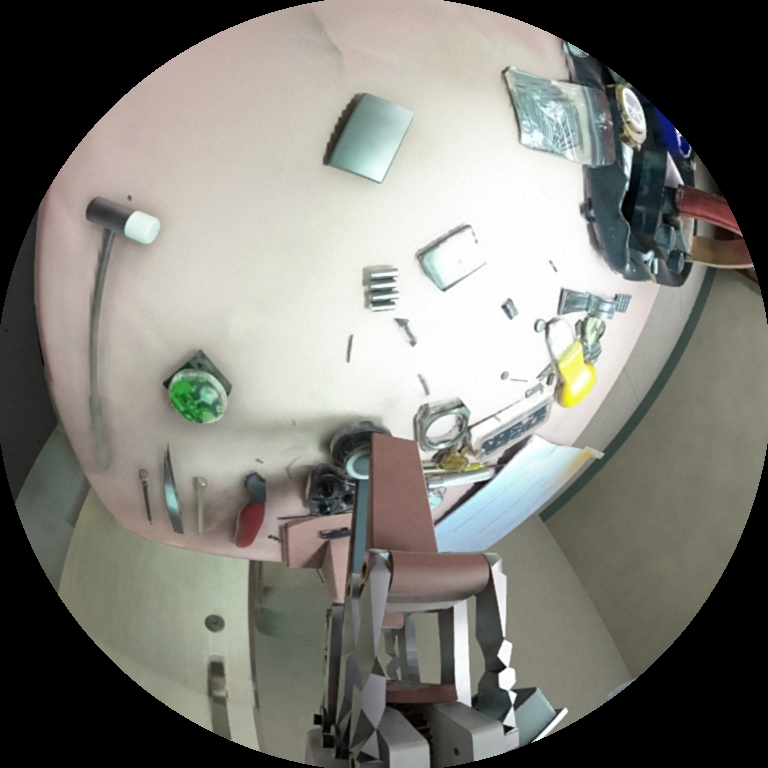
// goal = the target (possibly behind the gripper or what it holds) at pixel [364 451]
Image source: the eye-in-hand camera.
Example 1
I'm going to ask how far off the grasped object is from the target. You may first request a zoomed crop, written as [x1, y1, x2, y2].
[280, 370, 400, 490]
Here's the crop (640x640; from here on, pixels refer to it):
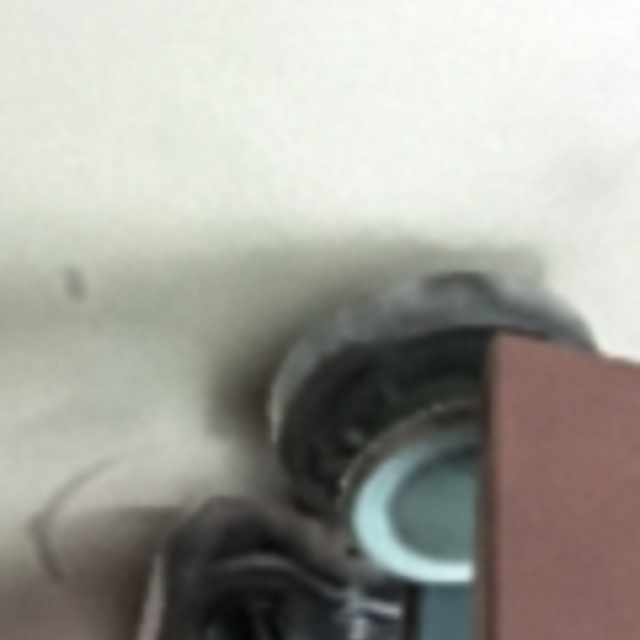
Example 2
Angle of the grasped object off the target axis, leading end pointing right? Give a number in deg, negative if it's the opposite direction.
2
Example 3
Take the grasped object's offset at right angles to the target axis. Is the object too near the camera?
Yes
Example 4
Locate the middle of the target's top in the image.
[451, 435]
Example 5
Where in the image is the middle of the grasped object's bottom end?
[470, 482]
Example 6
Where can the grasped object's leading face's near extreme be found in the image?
[444, 397]
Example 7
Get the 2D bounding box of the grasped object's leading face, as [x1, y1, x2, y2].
[340, 390, 598, 563]
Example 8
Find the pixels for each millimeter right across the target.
10.4
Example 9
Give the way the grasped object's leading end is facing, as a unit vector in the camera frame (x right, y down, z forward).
[-0.24, -0.55, 0.80]
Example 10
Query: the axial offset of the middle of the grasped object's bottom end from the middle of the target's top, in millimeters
9.4
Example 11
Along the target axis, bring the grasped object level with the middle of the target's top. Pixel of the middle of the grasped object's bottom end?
[447, 407]
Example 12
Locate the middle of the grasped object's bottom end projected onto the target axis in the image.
[473, 510]
